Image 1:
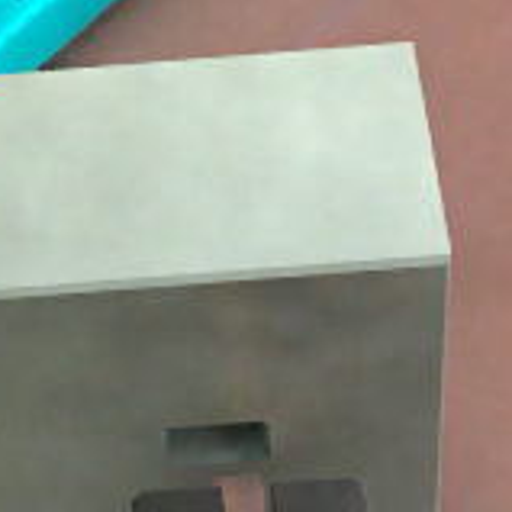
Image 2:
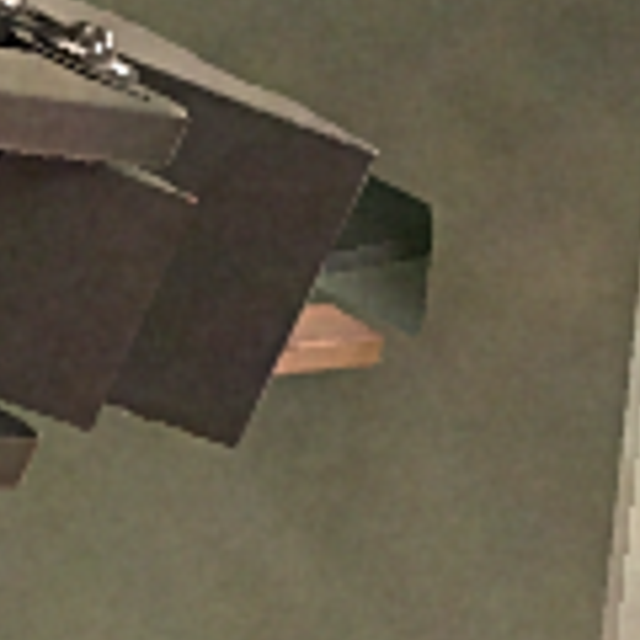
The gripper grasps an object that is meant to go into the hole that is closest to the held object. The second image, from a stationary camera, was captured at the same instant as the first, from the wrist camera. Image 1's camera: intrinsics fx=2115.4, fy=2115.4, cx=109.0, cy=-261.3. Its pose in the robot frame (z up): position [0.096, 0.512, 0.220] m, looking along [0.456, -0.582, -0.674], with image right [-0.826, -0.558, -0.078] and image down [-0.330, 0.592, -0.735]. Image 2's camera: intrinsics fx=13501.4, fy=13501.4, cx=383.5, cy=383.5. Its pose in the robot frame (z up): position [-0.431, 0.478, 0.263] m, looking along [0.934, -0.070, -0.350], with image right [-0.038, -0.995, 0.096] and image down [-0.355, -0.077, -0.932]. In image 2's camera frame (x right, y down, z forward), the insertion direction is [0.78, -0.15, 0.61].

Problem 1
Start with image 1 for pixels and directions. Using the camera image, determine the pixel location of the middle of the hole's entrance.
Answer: [216, 444]

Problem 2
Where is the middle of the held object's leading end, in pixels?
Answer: [236, 479]

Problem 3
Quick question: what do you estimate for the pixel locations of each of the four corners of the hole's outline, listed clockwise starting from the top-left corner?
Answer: [160, 428], [268, 420], [270, 459], [165, 467]

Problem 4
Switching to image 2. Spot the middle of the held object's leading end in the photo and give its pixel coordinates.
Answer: [355, 334]

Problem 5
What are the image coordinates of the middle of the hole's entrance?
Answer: [366, 241]

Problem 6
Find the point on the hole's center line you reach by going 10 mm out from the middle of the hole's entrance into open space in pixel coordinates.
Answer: [194, 272]

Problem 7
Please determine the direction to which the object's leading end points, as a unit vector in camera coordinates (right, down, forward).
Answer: [0.77, -0.09, 0.63]

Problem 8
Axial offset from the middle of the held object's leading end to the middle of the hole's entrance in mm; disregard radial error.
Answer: 1.4 mm

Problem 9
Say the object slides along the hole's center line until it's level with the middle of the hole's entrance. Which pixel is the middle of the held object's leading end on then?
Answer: [379, 329]

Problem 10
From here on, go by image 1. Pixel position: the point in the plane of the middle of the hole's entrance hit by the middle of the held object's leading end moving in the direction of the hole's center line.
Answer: [235, 465]

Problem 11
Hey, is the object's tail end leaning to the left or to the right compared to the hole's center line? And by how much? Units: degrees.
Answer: 0°

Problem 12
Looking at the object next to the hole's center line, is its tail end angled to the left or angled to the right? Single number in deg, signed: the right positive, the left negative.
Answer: 0
